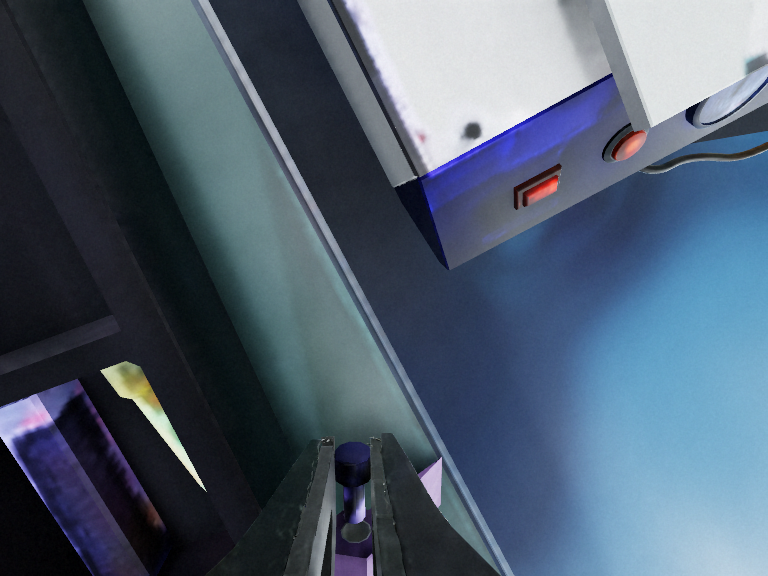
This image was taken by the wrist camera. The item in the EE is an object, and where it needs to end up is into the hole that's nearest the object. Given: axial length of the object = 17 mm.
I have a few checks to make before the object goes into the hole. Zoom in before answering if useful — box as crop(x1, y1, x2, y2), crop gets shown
crop(300, 410, 460, 570)
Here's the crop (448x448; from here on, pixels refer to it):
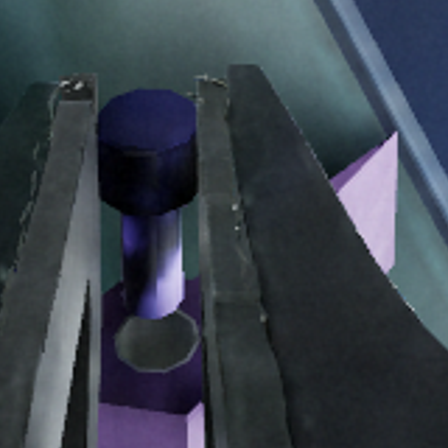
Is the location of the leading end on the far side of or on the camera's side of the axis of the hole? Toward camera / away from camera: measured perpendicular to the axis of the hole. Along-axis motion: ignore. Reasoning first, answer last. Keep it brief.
Leading end at [152, 300], hole at [157, 338]
Gap along the axis ≈ 1.9 mm
Pushed straight in, it lands at [153, 320]
Its miss has a component of 17.9 px away from the camera
Scale that way ≈ 9.44 px/mm
Offset = 17.9 / 9.44 = 1.9 mm
=> Far side
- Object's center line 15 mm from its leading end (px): [148, 139]
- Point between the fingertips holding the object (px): [148, 138]
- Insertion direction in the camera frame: [0.00, 0.98, 0.21]
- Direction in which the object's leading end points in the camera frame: [0.01, 0.98, 0.22]
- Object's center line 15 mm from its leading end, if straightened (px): [149, 138]
